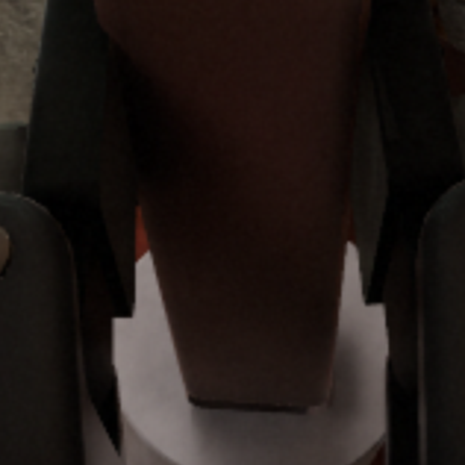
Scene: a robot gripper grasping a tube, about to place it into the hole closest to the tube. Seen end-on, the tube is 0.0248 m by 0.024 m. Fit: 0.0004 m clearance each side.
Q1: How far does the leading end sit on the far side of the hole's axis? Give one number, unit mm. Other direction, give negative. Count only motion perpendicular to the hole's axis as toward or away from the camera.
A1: 0.0

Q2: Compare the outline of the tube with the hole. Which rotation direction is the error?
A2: Clockwise

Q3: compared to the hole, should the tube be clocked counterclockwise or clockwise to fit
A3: counterclockwise

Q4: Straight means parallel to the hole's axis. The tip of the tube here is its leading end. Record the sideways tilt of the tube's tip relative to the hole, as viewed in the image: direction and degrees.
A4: Right, 6°

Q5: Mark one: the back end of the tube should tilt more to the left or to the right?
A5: right

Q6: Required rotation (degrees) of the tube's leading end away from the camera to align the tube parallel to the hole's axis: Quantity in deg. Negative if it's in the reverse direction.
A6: -1

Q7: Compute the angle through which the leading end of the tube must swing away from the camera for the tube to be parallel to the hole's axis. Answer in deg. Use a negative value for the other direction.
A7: -1

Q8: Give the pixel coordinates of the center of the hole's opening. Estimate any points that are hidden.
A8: (261, 341)

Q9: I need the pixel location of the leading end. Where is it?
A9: (261, 335)

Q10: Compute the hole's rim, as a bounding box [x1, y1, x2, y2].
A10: [183, 271, 334, 415]

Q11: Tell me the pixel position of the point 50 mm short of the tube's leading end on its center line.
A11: (252, 159)

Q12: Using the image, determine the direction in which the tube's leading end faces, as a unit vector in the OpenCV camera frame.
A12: [0.00, 0.61, 0.79]

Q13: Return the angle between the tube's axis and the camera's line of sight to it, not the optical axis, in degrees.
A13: 25 deg

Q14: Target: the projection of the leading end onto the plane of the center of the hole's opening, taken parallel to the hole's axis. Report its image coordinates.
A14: (260, 341)

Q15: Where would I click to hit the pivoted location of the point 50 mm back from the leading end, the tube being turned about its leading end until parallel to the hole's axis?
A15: (294, 160)
